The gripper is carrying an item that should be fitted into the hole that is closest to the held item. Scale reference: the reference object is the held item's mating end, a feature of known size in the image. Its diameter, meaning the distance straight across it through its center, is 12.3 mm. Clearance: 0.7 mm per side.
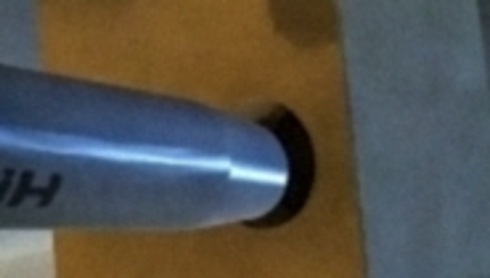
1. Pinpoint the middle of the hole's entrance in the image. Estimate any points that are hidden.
(258, 162)
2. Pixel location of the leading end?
(249, 170)
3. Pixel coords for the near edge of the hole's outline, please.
(315, 162)
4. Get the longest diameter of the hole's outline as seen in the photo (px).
132 px
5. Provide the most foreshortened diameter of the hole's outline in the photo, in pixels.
110 px
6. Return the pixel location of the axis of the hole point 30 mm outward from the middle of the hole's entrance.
(80, 163)
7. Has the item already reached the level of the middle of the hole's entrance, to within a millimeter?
no
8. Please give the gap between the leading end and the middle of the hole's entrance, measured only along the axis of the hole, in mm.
13 mm
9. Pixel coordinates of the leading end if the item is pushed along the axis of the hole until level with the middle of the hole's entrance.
(318, 169)
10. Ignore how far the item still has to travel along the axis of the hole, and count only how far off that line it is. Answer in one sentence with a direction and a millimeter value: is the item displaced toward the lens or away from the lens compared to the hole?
It is displaced 7 mm toward the lens.
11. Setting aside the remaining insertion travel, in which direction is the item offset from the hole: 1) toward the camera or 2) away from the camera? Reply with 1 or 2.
1
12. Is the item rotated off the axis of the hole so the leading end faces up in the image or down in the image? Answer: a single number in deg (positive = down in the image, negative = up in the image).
4
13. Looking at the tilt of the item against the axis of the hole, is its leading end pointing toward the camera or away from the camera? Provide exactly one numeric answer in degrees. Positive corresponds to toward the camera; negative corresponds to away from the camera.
1
